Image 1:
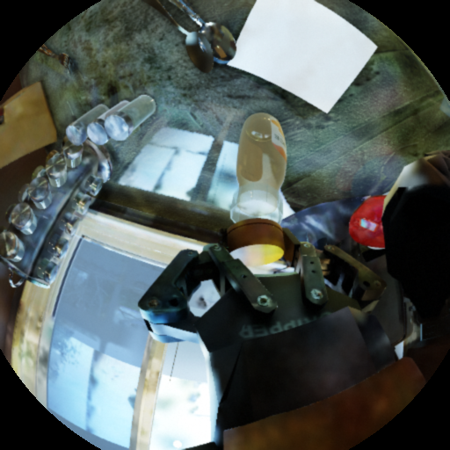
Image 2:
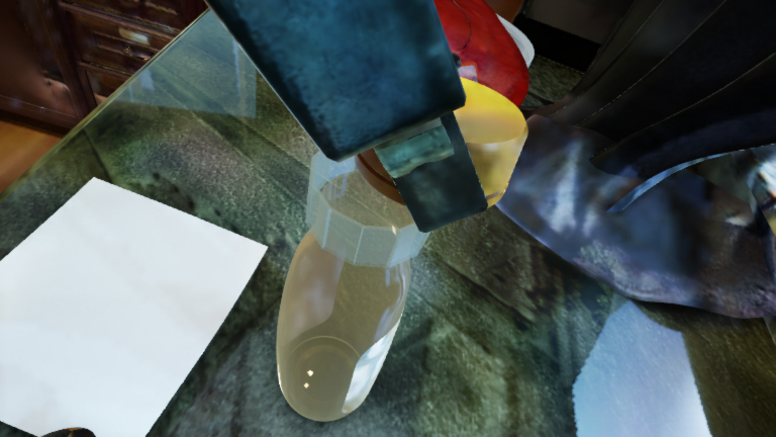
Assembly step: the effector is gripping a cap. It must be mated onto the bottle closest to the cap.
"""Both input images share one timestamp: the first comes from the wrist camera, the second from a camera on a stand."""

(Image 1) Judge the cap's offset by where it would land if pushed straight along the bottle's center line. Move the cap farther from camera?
No
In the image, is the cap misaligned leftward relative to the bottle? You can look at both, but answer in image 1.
Yes
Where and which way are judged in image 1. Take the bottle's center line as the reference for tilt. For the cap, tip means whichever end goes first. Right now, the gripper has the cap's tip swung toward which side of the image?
Left
